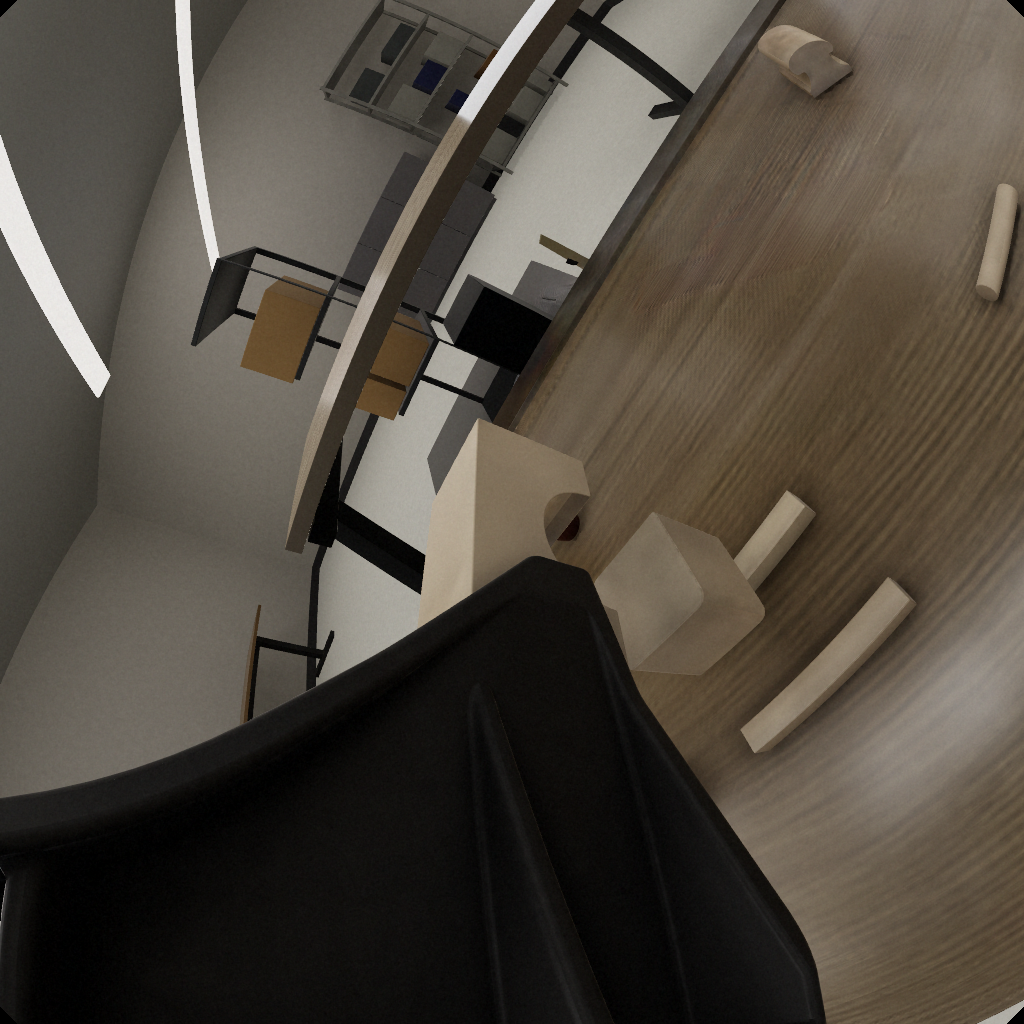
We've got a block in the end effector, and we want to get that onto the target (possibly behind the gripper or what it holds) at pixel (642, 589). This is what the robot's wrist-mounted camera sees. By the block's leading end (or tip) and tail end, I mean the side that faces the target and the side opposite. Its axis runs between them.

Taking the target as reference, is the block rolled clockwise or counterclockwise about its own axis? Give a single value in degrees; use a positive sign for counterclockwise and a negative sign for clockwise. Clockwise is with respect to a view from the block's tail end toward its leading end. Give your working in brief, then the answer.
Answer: Across its leading end, its midline runs from (535,625) to (604,549)
Matched to the target, that would run from (535,630) to (602,545)
So it's rolled about 6° clockwise
=> -6

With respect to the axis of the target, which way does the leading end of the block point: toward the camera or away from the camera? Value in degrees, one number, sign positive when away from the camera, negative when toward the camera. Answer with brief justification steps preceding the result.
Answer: If it were straight, the block would be seen about 53° from end-on
It's seen about 62° from end-on
Its tail end leans 62 - 53 = 9° away from the camera, so its leading end points toward the camera
=> -9

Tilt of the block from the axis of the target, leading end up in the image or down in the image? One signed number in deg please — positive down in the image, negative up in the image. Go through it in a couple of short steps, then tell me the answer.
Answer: Leading end at (567,591)
20 mm back along its center line: (485,565)
If it were straight, that would be at (488,572)
The difference has a component of 6.0 px up in the image
At about 4.9 px/mm, that's 6.0 / 4.9 = 1.2 mm
Its tail end leans asin(1.2 / 20) = 3° that way, so its leading end points down in the image
=> 3

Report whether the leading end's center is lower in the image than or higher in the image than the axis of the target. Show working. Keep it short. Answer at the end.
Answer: Leading end at (567,591), target at (642,589)
Gap along the axis ≈ 22.8 mm
Pushed straight on, it lands at (638,606)
Its miss has a component of 17.1 px down in the image
Scale that way ≈ 4.01 px/mm
Offset = 17.1 / 4.01 = 4.3 mm
=> lower

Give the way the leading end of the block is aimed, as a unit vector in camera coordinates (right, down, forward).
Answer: [0.89, 0.32, 0.33]

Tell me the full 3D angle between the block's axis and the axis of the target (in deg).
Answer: 9 degrees
